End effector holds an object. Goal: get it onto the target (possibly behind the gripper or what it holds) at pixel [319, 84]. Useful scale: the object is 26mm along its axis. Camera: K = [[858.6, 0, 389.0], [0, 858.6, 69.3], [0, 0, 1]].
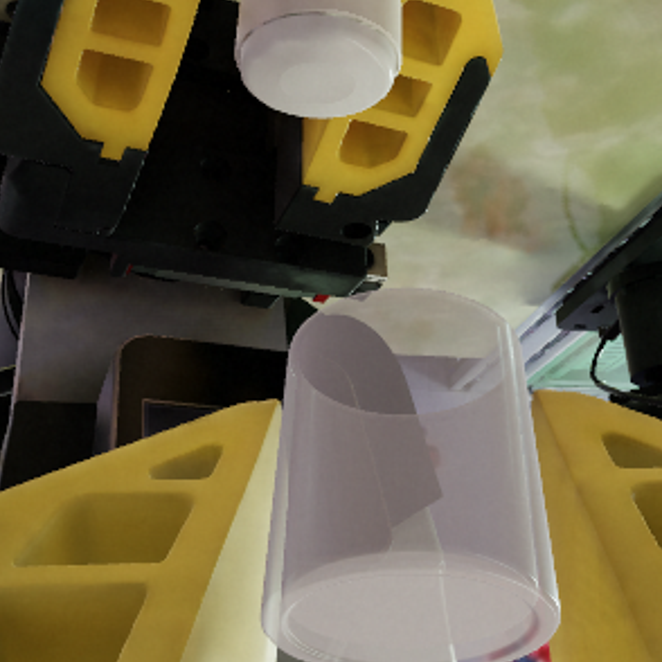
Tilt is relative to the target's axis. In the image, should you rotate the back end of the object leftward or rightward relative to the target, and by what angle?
Rightward, 2°
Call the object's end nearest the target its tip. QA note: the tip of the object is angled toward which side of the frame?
Right
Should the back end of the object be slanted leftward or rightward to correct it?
It should be slanted rightward.
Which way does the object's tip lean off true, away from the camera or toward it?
Away
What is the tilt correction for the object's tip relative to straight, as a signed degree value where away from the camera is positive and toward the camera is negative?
-16°
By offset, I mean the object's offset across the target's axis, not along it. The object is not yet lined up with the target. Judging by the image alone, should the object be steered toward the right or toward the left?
Toward the left
